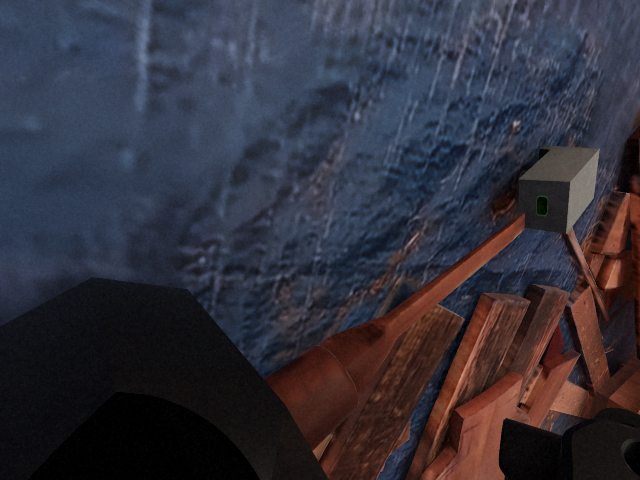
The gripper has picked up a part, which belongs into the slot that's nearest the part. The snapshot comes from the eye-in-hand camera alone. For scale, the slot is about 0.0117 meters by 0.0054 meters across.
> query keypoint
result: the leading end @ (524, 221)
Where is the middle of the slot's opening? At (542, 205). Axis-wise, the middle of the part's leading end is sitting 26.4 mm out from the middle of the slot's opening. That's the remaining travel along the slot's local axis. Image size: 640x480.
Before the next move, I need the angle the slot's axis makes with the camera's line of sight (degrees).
32°
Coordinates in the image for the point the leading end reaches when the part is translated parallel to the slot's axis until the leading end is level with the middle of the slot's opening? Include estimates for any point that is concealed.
(542, 200)
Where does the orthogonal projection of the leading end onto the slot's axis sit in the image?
(523, 226)
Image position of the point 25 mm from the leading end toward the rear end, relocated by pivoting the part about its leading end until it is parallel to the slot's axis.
(503, 243)
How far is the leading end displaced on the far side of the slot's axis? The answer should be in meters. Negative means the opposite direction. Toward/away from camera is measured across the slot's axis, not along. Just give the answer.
-0.003
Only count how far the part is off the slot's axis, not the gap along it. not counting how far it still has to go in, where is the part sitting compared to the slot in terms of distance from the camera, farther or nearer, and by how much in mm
nearer, 3 mm
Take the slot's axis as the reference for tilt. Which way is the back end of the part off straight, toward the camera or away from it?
Away from the camera, by 5°.
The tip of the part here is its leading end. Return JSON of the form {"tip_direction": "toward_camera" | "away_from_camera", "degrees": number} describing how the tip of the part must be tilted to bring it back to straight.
{"tip_direction": "away_from_camera", "degrees": 5}
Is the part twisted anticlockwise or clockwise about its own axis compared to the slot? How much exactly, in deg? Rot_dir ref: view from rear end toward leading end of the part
Clockwise, 1°
